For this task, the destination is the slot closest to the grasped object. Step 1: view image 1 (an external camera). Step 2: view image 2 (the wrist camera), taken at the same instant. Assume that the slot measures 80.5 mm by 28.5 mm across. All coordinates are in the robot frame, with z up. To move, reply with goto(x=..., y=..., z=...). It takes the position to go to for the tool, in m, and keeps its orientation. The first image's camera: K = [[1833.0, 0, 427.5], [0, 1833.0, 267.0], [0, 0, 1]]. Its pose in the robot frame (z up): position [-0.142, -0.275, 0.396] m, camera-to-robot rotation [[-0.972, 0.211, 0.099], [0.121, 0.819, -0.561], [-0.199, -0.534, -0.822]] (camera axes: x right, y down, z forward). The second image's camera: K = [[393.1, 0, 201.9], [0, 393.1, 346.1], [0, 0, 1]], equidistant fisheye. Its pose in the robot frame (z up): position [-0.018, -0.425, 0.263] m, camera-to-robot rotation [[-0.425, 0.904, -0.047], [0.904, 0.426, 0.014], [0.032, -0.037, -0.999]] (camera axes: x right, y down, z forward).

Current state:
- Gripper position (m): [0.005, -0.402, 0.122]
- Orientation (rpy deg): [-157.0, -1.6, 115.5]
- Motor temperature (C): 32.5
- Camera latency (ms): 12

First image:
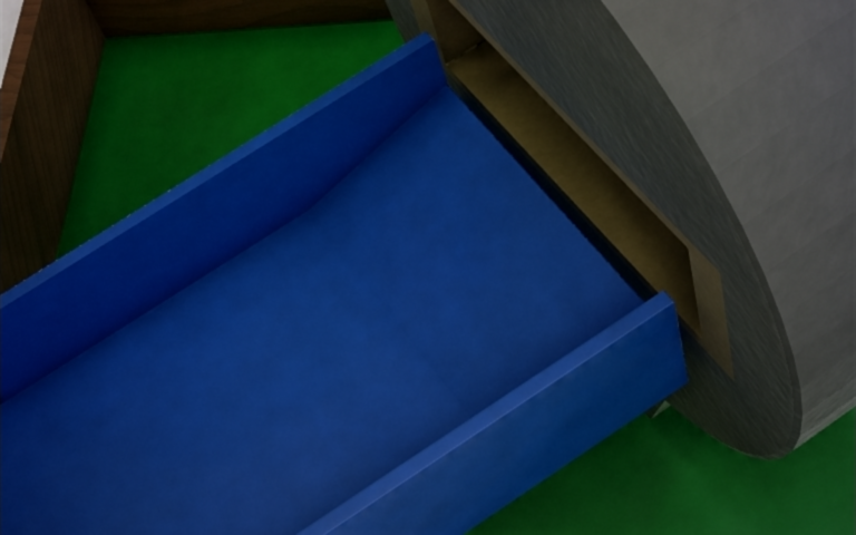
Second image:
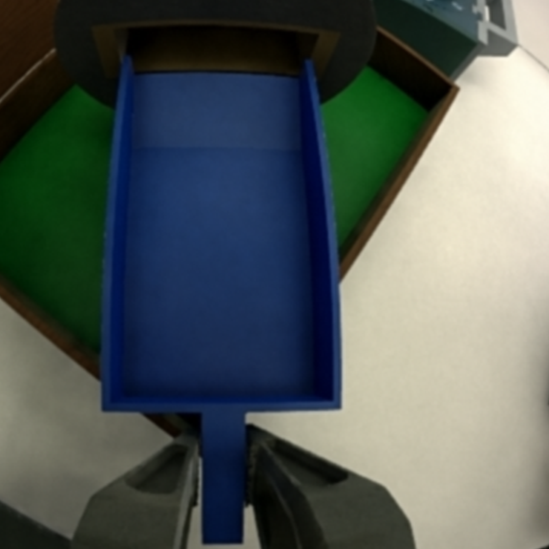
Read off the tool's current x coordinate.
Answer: 0.005 m

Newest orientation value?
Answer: [-157.0, -1.6, 115.5]
